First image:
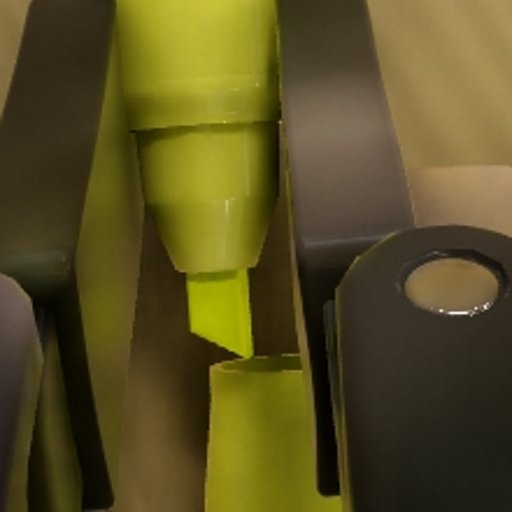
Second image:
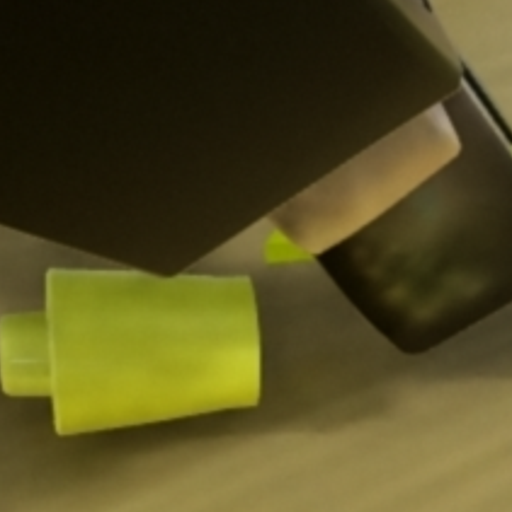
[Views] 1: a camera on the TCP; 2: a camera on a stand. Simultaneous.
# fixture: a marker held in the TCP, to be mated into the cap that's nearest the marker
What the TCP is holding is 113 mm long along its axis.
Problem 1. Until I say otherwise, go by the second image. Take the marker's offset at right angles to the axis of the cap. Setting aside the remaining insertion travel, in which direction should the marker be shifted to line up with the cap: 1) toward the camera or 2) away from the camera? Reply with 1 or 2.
2

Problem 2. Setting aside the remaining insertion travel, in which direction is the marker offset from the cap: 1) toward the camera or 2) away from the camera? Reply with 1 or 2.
1
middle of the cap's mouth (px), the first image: (290, 362)
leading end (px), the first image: (233, 357)
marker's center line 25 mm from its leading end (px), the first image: (213, 62)
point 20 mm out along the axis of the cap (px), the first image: (276, 144)
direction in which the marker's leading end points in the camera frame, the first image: [0.07, 0.99, -0.08]
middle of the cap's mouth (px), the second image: (251, 341)
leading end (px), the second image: (263, 247)
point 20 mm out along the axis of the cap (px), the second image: (422, 331)
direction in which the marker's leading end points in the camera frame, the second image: [-0.99, 0.10, -0.10]
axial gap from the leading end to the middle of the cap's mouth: 2 mm
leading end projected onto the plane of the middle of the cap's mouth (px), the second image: (248, 248)
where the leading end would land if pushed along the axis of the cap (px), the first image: (234, 378)

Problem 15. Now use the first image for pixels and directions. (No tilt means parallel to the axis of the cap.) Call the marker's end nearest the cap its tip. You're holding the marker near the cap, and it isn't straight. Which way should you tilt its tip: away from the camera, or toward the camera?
toward

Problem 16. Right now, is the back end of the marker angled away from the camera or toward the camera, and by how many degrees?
Toward the camera, 3 degrees
